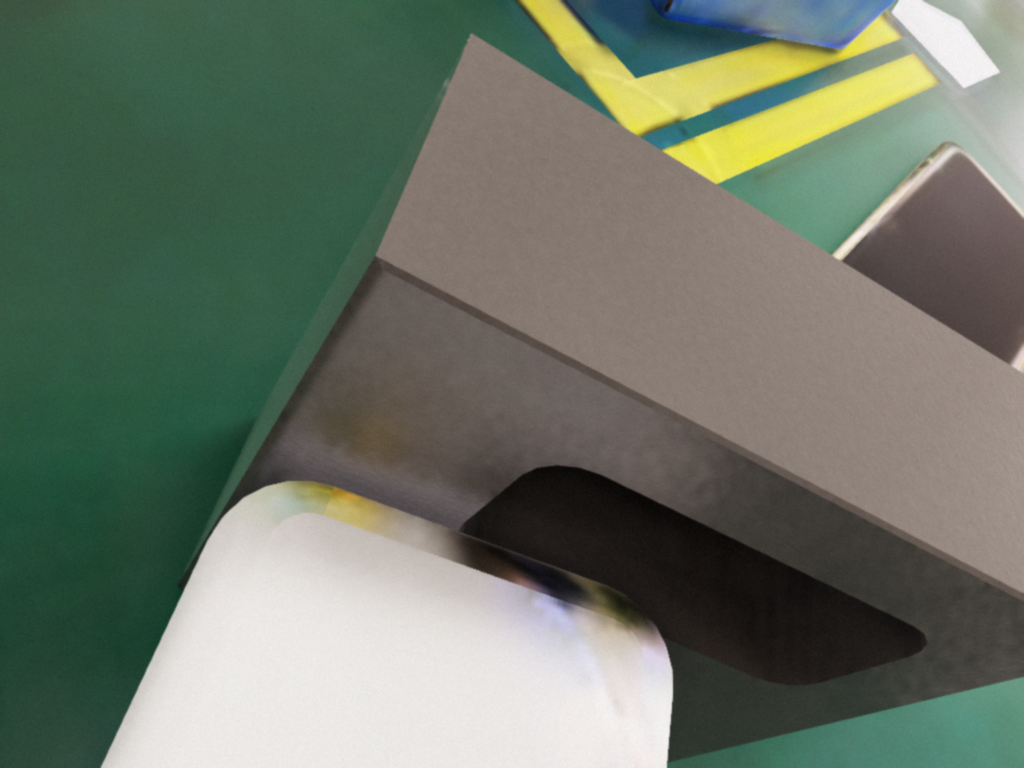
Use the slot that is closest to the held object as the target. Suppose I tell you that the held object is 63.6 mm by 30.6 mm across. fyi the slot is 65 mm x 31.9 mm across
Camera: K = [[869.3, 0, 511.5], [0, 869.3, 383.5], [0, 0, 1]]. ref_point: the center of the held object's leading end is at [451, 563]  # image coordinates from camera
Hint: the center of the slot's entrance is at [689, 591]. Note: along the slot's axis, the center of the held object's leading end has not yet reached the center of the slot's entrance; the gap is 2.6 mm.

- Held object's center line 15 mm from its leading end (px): [424, 663]
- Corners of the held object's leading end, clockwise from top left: [295, 462], [648, 591], [576, 644], [270, 538]
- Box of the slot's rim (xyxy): [441, 450, 951, 691]
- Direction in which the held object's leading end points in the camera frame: [0.20, -0.77, 0.61]
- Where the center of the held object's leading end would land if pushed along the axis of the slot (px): [455, 548]

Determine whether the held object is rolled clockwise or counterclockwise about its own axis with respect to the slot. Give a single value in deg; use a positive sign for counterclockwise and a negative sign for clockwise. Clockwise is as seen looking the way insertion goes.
8

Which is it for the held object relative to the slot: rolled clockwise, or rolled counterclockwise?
Counterclockwise

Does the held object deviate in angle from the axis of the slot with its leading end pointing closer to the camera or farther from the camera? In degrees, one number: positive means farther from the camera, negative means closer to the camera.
0

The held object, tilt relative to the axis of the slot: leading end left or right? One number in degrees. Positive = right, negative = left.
0

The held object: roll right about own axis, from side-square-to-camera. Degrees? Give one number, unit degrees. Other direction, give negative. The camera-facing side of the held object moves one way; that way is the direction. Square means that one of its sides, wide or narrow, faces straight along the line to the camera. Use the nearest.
11
